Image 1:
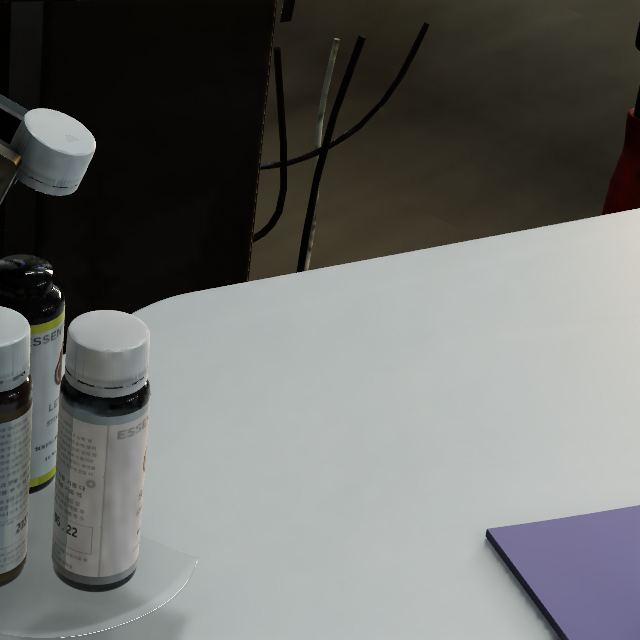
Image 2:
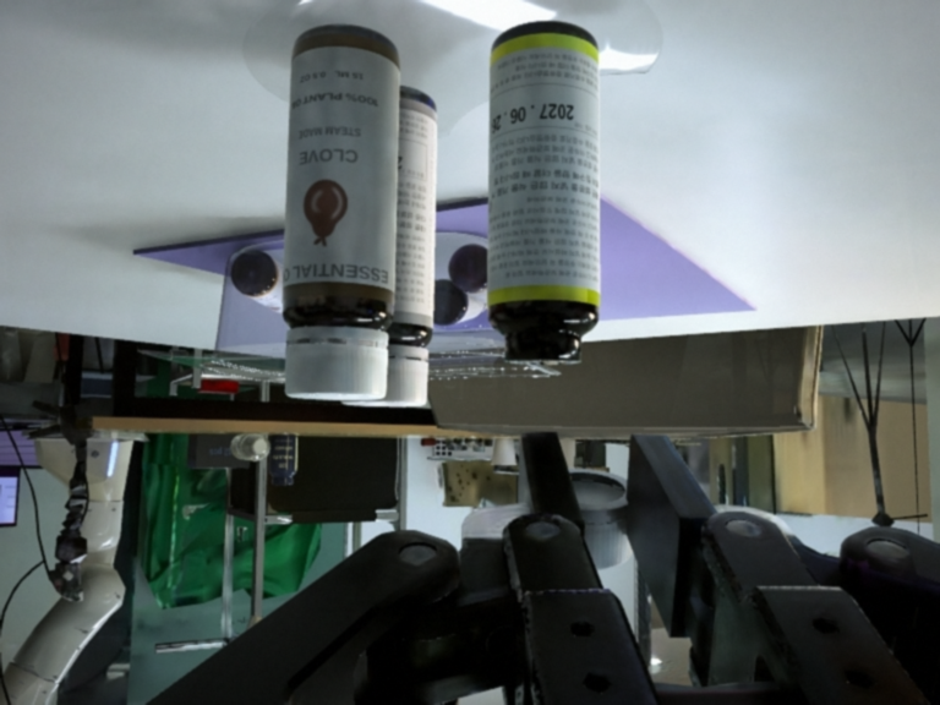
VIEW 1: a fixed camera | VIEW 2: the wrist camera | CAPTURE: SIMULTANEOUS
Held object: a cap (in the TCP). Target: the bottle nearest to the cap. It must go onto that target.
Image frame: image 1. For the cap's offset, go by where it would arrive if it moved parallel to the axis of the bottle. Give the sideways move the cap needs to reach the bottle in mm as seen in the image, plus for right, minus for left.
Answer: -3.9 mm
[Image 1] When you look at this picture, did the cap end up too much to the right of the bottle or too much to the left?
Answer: right
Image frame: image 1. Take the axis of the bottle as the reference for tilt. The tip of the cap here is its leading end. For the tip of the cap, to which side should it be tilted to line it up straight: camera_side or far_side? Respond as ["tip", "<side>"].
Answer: ["tip", "camera_side"]
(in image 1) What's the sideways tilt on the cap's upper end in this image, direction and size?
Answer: Right, 20°
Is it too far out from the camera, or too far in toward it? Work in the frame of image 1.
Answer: Too far out from the camera, 8.4 mm.
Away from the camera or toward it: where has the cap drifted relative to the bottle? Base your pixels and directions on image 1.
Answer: Away from it
